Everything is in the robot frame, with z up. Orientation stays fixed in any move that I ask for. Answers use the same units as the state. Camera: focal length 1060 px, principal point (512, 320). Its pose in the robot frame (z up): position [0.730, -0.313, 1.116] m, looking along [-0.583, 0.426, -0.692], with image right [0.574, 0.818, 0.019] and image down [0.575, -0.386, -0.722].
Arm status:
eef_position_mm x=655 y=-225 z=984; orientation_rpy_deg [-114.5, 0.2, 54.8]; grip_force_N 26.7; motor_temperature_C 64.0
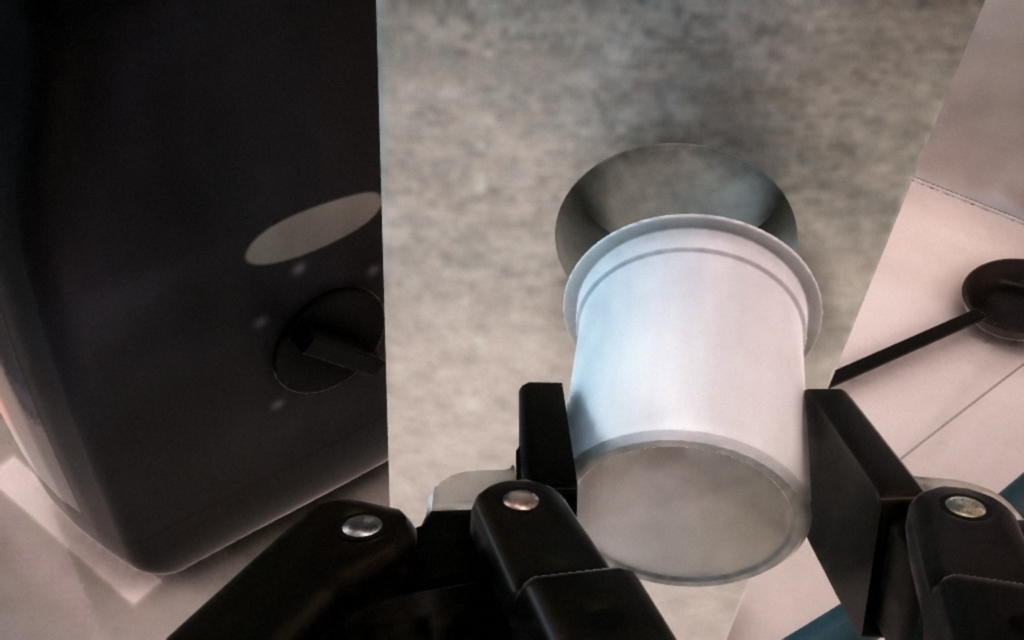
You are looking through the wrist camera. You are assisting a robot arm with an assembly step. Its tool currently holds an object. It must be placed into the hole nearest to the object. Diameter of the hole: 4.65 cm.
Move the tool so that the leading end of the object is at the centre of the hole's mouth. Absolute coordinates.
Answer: x=638 y=-214 z=983
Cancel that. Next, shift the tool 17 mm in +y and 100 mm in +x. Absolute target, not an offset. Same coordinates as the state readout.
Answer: x=755 y=-208 z=984
